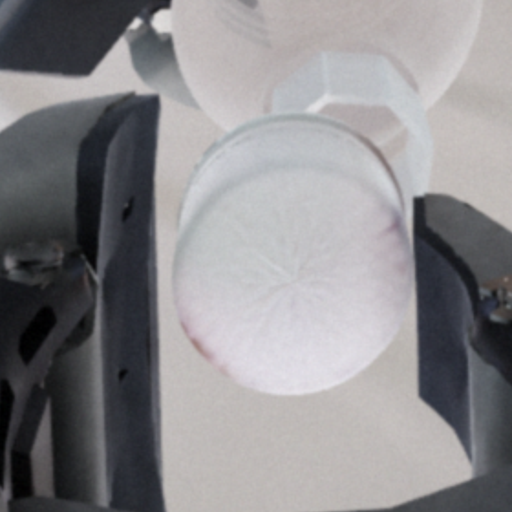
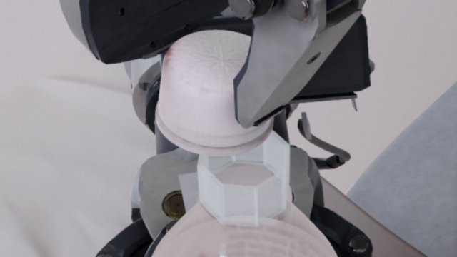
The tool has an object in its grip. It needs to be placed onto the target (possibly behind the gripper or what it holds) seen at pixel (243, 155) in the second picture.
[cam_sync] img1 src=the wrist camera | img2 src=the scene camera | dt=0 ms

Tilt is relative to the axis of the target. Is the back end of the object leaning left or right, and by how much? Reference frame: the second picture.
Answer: Right, 6°

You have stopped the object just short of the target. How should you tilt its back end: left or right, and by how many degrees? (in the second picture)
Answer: Left, 6°

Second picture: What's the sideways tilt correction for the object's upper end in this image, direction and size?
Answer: Left, 6°

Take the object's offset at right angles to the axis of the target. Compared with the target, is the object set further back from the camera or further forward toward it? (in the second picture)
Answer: Further back

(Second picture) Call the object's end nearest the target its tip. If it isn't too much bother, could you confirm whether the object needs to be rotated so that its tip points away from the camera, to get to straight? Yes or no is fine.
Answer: Yes

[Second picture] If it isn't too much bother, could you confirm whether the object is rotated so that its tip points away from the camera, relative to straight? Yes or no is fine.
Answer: No

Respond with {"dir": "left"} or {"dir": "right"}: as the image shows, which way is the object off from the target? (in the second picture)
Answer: {"dir": "left"}

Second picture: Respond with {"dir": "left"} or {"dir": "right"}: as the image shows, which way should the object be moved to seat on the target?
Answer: {"dir": "right"}
